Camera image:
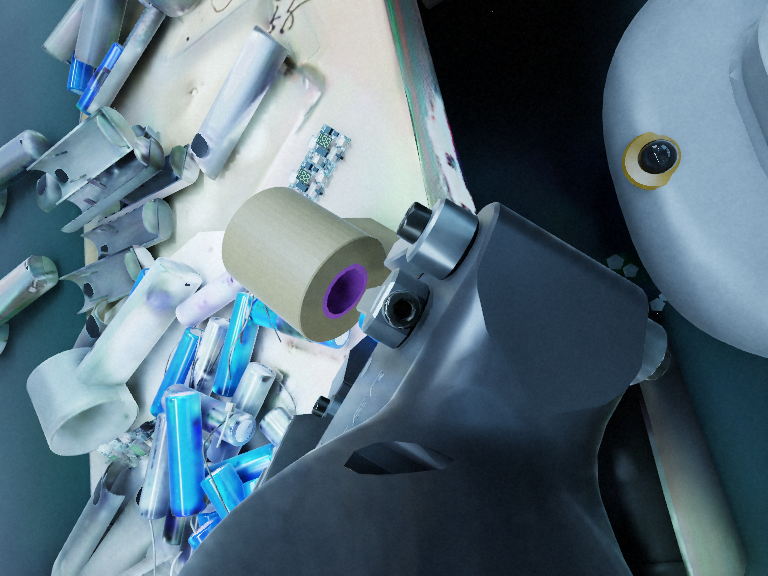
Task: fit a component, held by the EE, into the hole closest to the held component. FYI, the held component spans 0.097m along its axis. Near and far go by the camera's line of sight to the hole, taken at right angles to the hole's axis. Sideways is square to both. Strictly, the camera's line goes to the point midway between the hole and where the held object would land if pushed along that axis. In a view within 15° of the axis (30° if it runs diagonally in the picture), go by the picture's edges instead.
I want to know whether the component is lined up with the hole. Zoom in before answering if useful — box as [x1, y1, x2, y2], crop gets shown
[290, 240, 410, 360]
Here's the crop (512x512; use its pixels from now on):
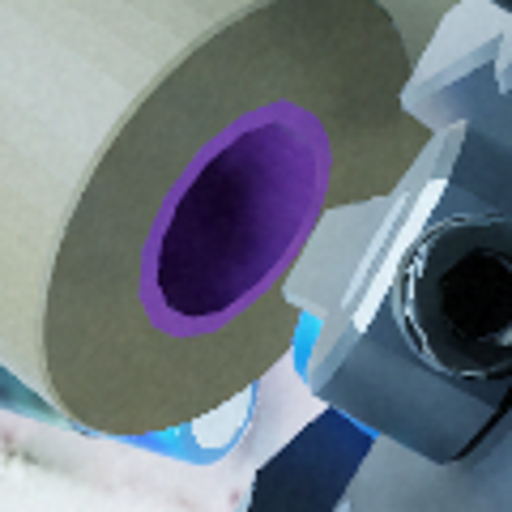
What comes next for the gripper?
Swing the component's tail end 4° to the near side, pivoting on its leading end. Move the component 3 mm to the far side. Then guide it straight in.
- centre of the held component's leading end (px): (355, 296)
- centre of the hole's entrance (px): (241, 220)
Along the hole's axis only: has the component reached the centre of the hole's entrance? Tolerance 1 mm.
no
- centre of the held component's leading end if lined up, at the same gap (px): (365, 307)
